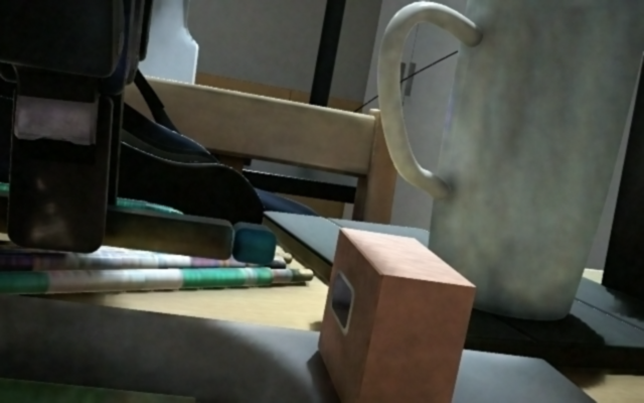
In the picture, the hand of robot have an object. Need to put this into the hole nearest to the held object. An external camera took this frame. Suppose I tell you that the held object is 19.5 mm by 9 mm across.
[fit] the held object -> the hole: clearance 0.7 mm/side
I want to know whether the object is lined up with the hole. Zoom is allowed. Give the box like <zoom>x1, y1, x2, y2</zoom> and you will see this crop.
<zoom>30, 3, 430, 403</zoom>
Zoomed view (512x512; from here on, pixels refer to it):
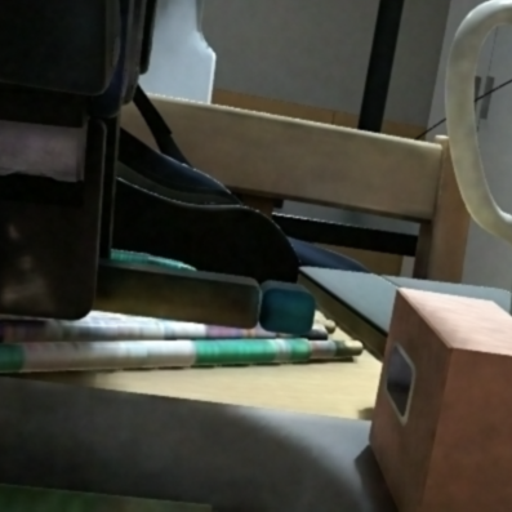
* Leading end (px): (310, 310)
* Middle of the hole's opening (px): (398, 379)
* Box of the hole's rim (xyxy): [385, 343, 413, 420]
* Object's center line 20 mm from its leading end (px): (214, 298)
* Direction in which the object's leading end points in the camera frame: [0.97, 0.14, 0.18]
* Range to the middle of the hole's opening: 20.0 cm
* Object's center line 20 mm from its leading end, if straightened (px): (215, 296)
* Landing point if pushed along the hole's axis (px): (404, 323)

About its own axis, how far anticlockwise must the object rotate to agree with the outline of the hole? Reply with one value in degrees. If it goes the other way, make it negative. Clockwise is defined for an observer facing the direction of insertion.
-6

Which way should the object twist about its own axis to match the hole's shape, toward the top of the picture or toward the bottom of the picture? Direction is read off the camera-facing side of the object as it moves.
Down

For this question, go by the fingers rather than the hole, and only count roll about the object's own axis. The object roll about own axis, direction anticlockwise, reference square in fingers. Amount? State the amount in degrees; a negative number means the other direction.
+10

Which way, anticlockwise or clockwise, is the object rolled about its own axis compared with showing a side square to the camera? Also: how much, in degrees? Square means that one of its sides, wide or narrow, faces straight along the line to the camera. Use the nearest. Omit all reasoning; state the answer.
7° clockwise

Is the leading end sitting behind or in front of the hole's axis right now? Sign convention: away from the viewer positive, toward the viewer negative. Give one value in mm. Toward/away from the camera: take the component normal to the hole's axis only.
+1.5
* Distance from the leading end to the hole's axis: 12.0 mm
